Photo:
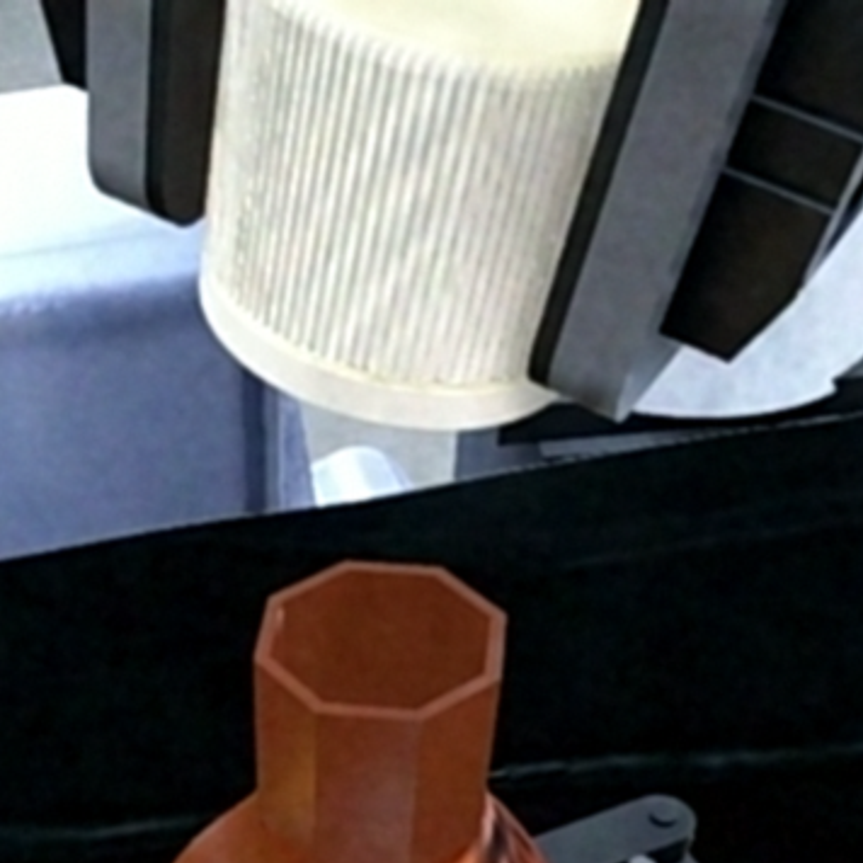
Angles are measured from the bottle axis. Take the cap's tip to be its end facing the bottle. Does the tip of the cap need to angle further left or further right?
Further right
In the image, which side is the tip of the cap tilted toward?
Left
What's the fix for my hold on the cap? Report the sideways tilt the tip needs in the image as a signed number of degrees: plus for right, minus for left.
9°
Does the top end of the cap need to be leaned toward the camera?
No
